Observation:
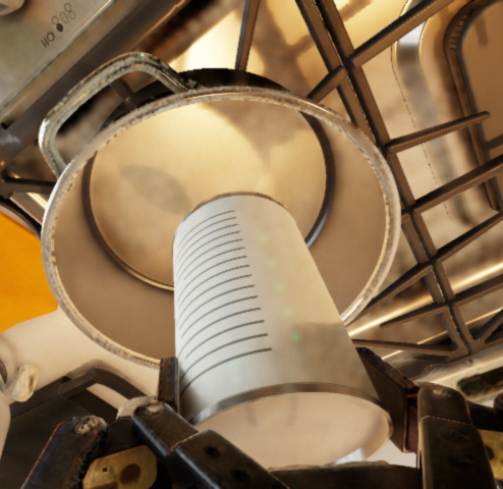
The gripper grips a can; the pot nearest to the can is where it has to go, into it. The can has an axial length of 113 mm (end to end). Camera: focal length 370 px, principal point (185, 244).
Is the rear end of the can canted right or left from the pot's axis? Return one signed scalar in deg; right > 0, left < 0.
-1

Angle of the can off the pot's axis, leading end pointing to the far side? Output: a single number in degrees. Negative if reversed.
-3

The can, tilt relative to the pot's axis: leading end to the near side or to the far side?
Near side

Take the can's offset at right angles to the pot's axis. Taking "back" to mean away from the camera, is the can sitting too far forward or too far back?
too far forward

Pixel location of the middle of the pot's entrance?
(221, 271)

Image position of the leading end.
(235, 245)

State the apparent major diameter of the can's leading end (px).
128 px

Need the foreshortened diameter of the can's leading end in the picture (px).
98 px

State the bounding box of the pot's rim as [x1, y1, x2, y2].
[50, 99, 392, 371]

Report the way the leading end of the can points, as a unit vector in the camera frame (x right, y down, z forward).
[-0.04, -0.62, 0.78]

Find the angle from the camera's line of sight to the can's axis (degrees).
40 deg

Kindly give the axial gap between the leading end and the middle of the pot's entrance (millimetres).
5 mm

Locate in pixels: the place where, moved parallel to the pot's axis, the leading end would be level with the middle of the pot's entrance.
(233, 241)

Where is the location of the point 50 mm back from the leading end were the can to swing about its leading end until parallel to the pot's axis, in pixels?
(250, 307)

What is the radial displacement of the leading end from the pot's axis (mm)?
24 mm
